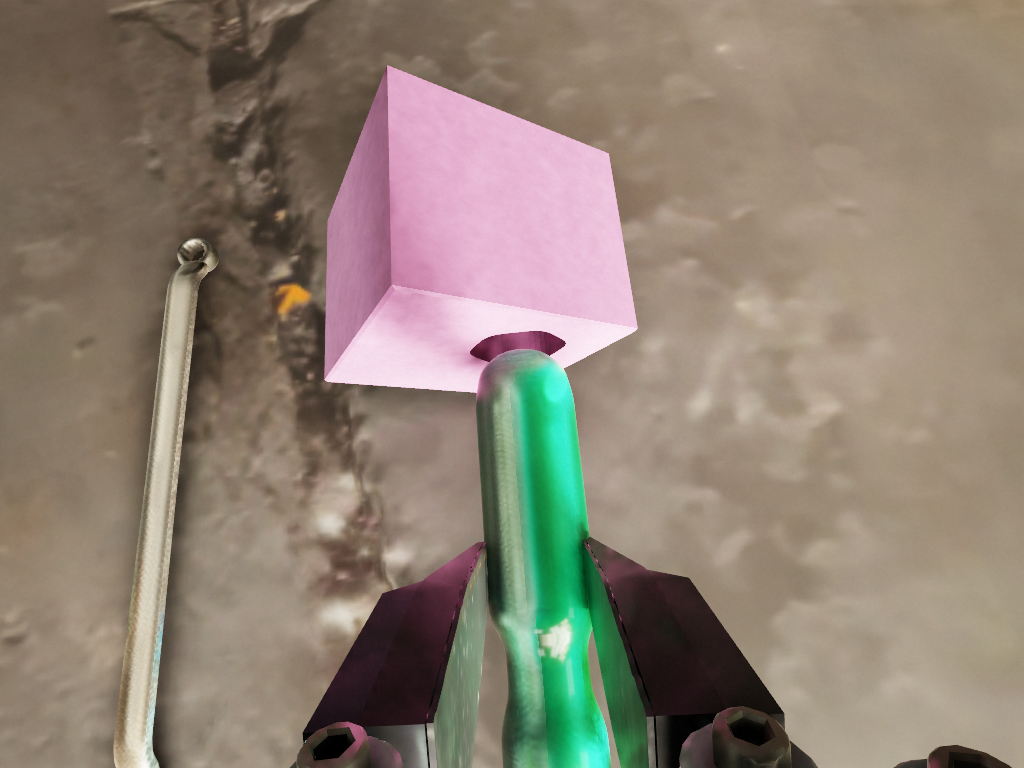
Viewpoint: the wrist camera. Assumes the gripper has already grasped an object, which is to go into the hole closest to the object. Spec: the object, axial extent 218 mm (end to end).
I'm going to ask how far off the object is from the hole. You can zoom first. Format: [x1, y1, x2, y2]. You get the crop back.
[260, 250, 750, 740]
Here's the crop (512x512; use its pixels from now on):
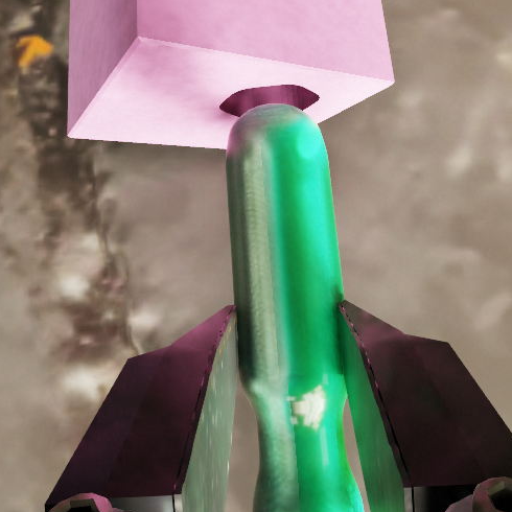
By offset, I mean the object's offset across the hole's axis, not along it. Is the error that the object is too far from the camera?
No
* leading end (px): (271, 106)
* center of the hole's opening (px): (269, 103)
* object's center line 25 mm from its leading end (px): (281, 223)
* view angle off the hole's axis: 70 degrees
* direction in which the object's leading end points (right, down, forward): [-0.08, -0.96, 0.27]
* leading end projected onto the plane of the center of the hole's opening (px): (270, 99)
